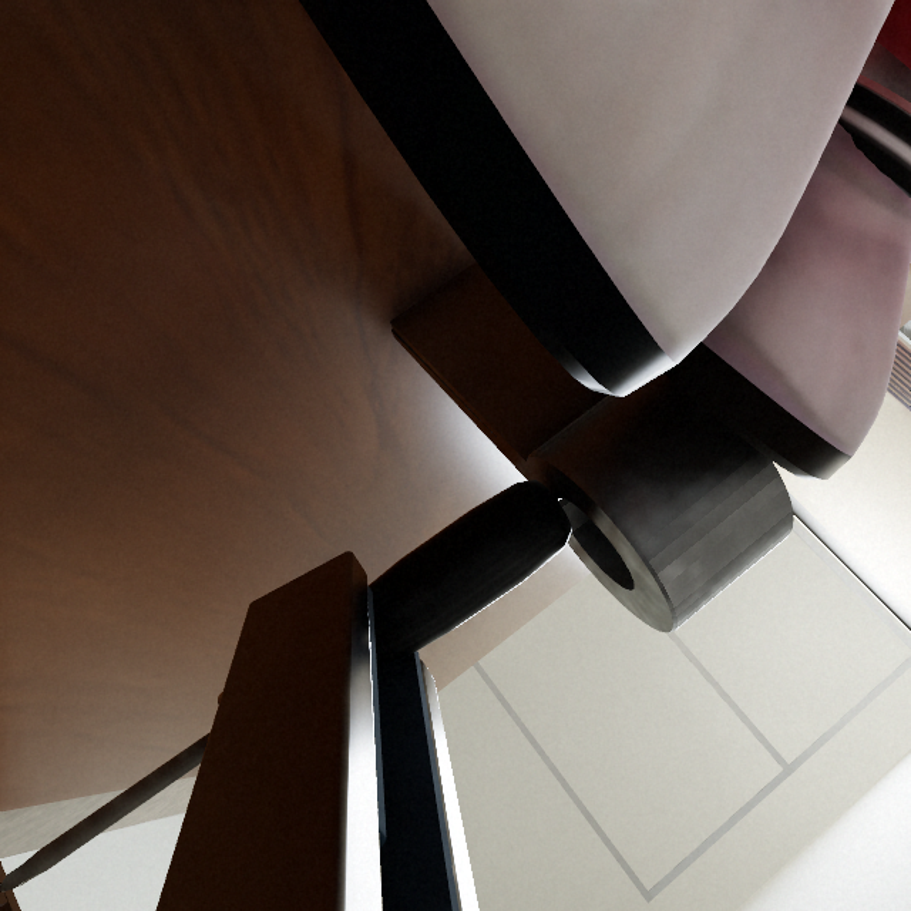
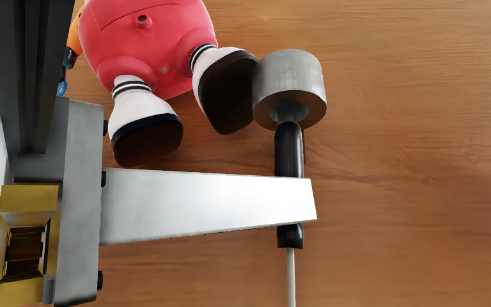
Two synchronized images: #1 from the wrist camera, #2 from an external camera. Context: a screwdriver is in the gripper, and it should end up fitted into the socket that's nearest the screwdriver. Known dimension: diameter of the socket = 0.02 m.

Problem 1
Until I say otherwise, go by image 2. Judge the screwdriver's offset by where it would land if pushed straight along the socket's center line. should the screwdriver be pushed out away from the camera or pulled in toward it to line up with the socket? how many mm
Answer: pulled in toward the camera, 9.7 mm

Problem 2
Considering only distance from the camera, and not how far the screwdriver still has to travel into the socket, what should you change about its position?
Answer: Move it closer to the camera

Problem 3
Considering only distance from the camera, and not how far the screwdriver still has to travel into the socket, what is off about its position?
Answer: It is too far from the camera

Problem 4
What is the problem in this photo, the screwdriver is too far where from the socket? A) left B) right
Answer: A

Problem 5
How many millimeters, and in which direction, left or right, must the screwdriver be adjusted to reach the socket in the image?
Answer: 1.2 mm, right

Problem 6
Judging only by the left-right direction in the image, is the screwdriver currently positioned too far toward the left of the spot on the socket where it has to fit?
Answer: Yes

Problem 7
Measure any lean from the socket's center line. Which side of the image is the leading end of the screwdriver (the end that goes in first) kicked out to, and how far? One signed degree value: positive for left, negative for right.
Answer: -2.3°

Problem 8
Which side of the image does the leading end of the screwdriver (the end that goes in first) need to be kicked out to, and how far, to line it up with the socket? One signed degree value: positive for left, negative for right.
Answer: 2.3°

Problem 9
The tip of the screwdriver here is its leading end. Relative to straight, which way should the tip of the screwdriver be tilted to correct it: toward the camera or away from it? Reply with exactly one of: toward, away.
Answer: away
